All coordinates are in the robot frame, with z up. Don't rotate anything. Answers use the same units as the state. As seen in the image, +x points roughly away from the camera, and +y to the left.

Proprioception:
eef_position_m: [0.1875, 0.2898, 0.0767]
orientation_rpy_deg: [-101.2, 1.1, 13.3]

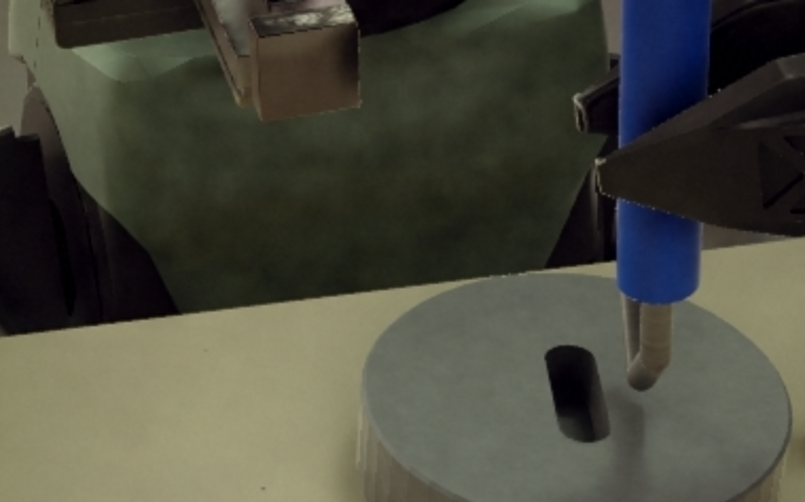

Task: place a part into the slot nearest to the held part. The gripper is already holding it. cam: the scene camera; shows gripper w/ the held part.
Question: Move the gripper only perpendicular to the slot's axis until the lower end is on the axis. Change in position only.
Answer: [0.0014, 0.0102, 0.0000]
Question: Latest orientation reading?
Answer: [-101.2, 1.1, 13.3]
